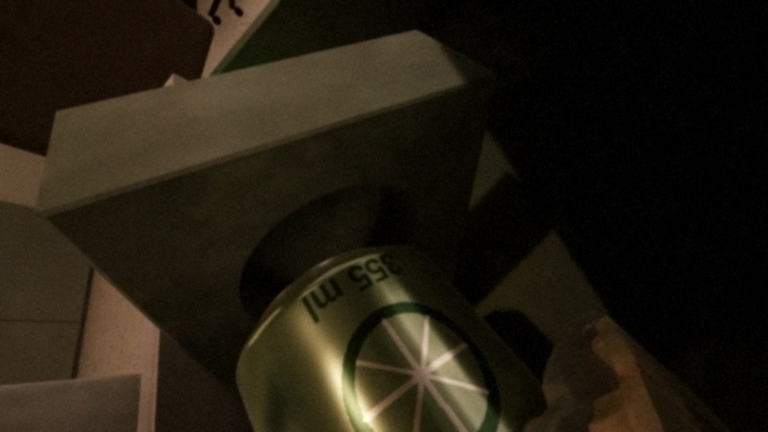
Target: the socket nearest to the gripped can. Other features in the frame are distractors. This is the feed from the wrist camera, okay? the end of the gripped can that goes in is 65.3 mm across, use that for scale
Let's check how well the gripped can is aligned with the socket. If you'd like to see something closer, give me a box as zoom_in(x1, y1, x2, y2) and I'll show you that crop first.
zoom_in(100, 22, 510, 432)
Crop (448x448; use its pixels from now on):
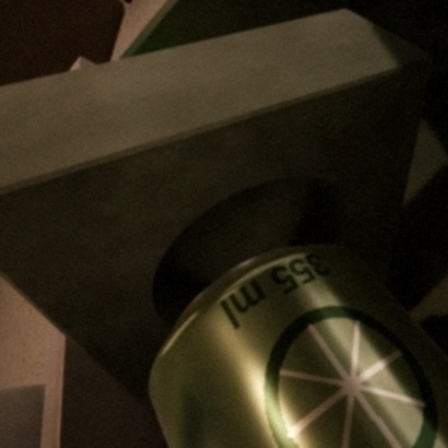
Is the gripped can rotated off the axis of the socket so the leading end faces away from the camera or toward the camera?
Toward
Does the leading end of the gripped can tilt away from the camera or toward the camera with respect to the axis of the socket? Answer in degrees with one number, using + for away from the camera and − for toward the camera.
-6.3
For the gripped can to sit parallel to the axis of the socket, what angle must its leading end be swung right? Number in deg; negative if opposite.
4.4
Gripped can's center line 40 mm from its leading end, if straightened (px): (321, 441)
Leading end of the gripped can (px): (252, 304)
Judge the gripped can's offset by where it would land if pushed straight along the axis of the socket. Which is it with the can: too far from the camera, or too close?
Too close to the camera, 2 mm.
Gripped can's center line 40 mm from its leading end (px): (333, 435)
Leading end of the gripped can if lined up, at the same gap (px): (281, 292)
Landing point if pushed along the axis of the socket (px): (237, 276)
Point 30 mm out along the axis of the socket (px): (311, 344)
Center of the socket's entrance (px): (265, 265)
